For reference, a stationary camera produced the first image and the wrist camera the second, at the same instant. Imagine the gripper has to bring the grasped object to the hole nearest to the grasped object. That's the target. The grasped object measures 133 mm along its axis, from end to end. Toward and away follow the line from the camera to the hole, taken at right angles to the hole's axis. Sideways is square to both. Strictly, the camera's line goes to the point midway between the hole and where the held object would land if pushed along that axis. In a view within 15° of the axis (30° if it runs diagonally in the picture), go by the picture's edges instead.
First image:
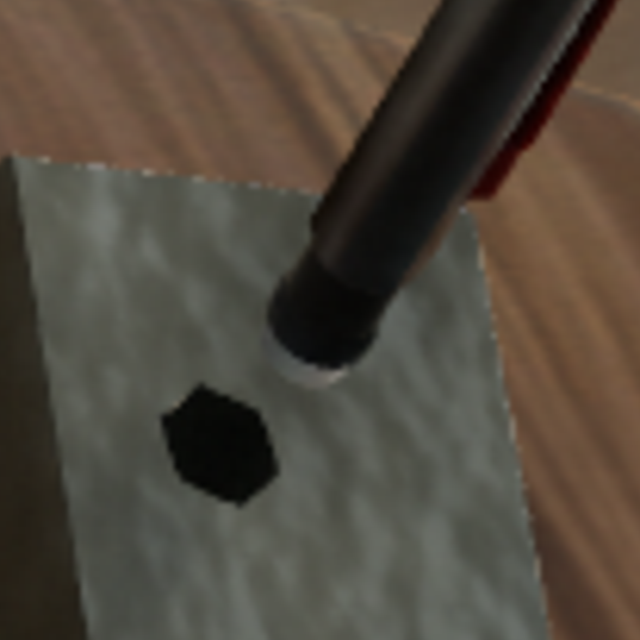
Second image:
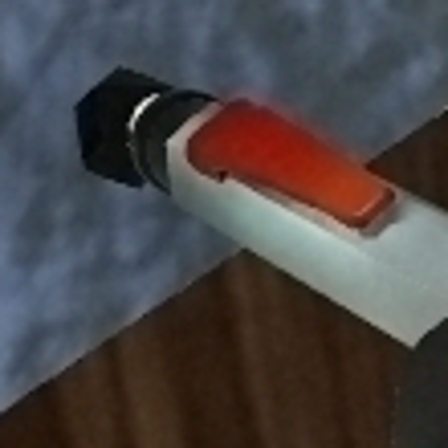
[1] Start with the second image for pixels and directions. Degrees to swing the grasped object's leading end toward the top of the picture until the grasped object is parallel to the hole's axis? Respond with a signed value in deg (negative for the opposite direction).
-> -8.7

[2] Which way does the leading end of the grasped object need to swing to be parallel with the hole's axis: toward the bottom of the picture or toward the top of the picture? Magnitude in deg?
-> Down, 8.7°

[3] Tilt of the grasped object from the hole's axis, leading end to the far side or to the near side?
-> Far side

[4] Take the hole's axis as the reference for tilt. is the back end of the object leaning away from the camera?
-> no

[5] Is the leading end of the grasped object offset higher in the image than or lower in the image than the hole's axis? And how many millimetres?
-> 0 mm

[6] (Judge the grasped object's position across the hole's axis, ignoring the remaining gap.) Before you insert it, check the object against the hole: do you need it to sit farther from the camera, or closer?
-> Farther

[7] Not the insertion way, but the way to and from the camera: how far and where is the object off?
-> 2 mm too close to the camera
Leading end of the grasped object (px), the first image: (300, 354)
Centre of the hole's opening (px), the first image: (219, 445)
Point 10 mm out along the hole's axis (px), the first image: (287, 377)
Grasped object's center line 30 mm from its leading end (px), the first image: (470, 75)
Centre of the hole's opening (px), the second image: (129, 127)
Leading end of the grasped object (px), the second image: (166, 132)
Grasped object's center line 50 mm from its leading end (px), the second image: (426, 276)
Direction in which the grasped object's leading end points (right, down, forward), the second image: [-0.38, -0.12, 0.92]
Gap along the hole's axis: 11 mm
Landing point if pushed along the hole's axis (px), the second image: (109, 128)
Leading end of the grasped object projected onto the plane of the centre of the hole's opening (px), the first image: (226, 428)

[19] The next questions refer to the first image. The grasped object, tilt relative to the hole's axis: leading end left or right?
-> Right

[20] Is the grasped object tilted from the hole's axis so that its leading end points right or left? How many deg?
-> Right, 9.5°
